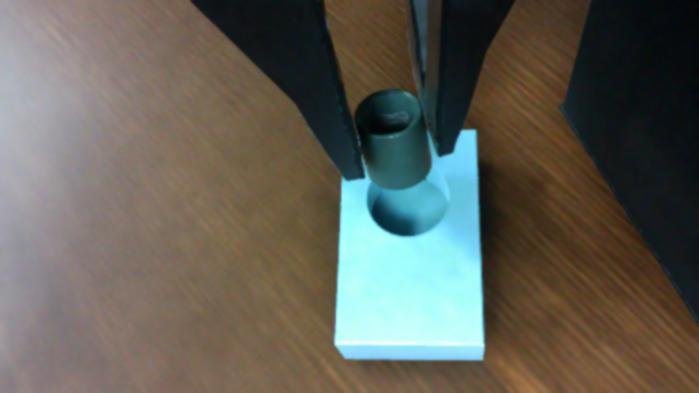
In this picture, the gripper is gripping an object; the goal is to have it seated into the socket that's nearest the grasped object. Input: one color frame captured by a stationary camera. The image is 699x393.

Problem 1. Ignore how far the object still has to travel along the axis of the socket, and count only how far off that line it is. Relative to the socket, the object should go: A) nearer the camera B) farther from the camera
A

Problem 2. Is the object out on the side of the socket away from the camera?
Yes

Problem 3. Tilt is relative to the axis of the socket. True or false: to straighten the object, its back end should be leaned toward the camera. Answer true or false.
true

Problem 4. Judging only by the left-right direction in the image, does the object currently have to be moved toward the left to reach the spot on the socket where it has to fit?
No

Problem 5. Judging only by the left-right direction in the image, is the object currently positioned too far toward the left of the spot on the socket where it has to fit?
Yes
